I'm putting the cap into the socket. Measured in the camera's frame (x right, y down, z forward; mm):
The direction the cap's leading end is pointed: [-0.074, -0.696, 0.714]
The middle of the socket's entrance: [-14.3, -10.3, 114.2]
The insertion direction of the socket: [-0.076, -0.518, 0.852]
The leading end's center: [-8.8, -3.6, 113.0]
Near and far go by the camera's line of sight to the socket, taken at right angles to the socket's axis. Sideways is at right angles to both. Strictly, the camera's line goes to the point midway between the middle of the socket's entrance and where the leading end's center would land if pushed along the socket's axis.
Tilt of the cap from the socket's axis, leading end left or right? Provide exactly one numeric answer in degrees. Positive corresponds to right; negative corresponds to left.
-0.9
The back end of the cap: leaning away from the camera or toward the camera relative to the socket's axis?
Away
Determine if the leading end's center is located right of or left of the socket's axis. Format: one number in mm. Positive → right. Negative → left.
5.4
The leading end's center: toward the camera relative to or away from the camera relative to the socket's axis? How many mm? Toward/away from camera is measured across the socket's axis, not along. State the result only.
Away, 4.7 mm
